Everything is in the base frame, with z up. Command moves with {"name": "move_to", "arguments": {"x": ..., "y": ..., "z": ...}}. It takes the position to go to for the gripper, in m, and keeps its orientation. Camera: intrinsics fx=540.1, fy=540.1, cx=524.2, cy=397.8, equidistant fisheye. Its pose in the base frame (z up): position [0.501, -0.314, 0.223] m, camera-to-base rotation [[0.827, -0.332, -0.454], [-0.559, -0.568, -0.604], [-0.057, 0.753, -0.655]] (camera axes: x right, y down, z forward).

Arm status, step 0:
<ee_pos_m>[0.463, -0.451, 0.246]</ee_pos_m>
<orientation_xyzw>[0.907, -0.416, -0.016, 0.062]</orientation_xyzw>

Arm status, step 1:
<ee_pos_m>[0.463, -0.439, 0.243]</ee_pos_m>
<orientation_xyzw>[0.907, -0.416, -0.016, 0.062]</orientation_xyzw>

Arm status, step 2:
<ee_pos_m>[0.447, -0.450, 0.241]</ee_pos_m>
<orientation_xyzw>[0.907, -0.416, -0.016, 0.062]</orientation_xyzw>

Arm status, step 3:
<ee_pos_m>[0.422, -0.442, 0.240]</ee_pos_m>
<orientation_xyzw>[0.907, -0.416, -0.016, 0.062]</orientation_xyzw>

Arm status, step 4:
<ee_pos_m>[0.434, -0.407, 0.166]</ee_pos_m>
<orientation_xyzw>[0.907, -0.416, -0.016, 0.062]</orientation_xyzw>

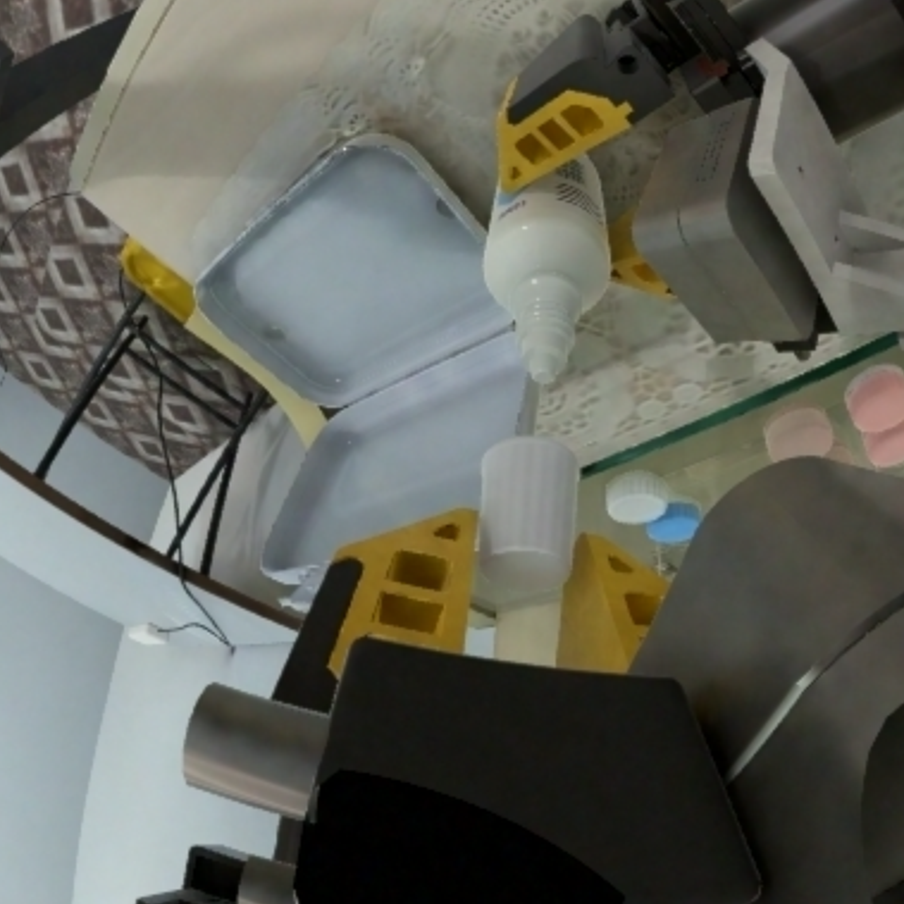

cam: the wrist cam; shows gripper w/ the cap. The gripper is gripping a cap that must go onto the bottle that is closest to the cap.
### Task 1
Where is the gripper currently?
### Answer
[0.434, -0.407, 0.166]
